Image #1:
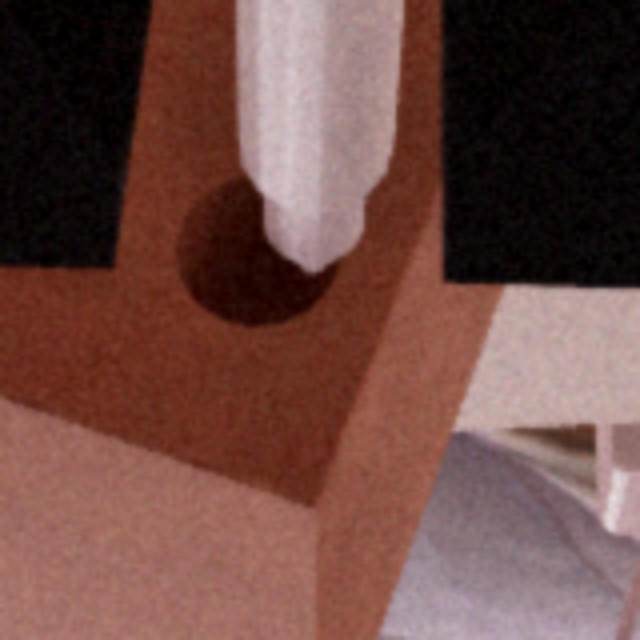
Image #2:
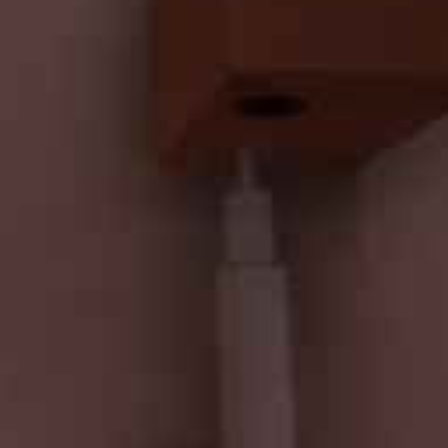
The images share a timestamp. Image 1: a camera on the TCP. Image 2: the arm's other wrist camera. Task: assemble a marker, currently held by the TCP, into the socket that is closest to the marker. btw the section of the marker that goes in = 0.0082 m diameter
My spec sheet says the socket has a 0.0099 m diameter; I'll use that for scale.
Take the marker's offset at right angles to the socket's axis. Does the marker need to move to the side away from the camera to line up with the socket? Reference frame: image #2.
Yes

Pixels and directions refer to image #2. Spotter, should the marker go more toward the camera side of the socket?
No

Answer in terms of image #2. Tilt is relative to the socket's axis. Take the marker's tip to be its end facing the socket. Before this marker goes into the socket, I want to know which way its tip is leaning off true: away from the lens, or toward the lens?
Away from the lens

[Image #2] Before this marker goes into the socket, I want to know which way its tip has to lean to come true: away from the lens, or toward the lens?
Toward the lens

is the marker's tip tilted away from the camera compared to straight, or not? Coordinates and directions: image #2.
yes

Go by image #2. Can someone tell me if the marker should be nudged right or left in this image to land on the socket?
It should be nudged right.
